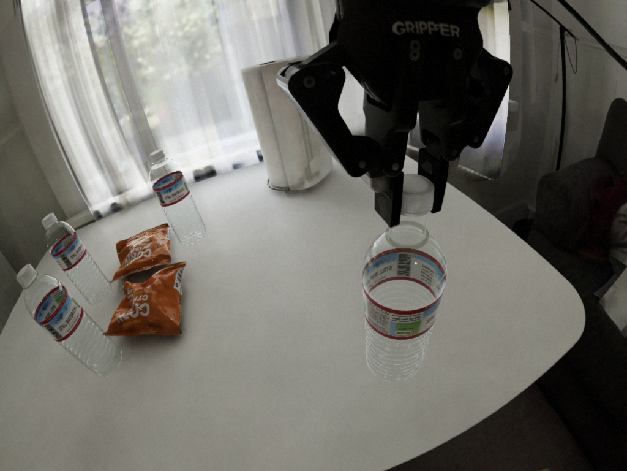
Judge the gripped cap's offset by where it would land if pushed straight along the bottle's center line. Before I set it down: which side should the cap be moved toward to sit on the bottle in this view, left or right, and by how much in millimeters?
Left, 2 millimeters
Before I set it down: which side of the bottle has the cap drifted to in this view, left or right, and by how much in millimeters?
Right, 2 millimeters
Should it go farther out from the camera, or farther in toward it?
Farther in toward the camera, 7 mm.
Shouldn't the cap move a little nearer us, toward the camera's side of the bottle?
Yes
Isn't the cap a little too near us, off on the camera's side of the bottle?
No
